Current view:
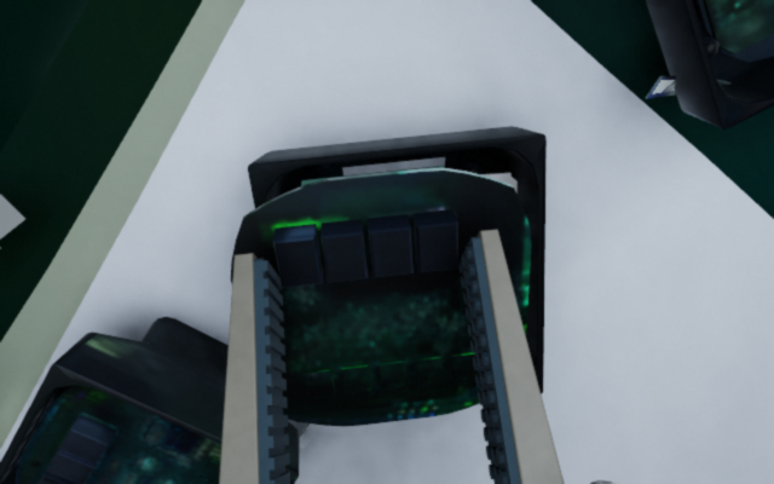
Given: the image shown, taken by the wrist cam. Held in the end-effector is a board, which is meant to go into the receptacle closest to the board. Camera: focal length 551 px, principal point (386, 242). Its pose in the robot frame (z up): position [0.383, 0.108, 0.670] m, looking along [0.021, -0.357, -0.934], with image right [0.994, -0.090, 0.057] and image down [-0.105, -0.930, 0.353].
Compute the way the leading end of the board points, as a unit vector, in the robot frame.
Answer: [-0.02, 0.14, -0.99]
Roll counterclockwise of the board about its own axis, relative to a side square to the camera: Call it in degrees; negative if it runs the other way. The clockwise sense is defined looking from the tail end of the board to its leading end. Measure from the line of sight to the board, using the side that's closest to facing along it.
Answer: -2
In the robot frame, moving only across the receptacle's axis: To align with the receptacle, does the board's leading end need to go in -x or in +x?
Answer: +x
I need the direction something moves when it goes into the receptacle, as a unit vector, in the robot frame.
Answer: [0.00, 0.00, -1.00]
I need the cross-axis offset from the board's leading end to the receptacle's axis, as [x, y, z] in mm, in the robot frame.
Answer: [8.2, -3.4, 0.0]
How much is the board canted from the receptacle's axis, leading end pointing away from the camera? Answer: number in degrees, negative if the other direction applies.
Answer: -8
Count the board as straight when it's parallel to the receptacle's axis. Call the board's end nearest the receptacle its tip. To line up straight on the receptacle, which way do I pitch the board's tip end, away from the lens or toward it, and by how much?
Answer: Away from the lens, 8°
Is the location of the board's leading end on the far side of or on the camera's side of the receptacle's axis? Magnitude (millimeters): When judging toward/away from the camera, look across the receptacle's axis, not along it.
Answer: camera's side, 4.0 mm
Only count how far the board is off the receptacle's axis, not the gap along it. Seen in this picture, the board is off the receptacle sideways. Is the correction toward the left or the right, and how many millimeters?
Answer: Toward the right, 7.9 mm
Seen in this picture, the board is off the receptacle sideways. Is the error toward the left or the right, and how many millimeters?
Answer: Toward the left, 7.9 mm
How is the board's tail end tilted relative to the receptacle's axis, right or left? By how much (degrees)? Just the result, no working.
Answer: 0°
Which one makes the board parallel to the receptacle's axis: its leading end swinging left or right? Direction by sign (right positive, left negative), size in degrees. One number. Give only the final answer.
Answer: 0
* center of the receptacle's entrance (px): (409, 291)
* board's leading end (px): (384, 294)
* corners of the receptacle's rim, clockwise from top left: (254, 170), (540, 141), (538, 391), (299, 418)
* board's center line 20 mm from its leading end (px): (390, 335)
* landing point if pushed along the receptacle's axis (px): (383, 284)
